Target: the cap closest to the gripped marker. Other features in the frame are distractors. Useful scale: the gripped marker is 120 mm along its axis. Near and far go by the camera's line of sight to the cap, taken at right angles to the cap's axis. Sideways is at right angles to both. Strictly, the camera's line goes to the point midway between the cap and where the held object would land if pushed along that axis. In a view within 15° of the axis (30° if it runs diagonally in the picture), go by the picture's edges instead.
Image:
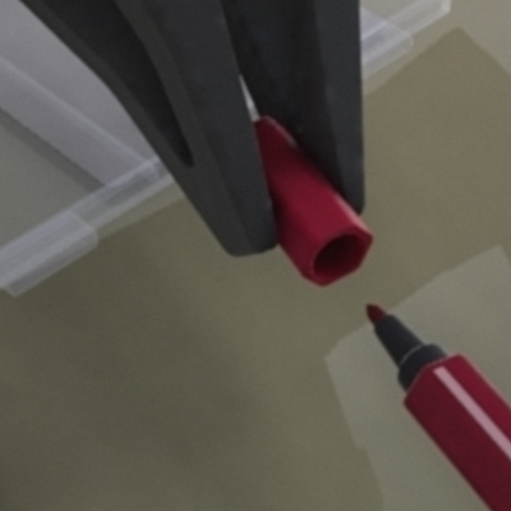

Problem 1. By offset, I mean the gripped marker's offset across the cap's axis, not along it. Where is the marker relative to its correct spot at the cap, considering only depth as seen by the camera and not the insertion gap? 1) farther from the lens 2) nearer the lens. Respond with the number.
1

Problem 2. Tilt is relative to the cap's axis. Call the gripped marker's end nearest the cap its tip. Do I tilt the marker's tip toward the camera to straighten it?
Yes.

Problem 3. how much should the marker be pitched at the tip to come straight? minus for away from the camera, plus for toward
+6°
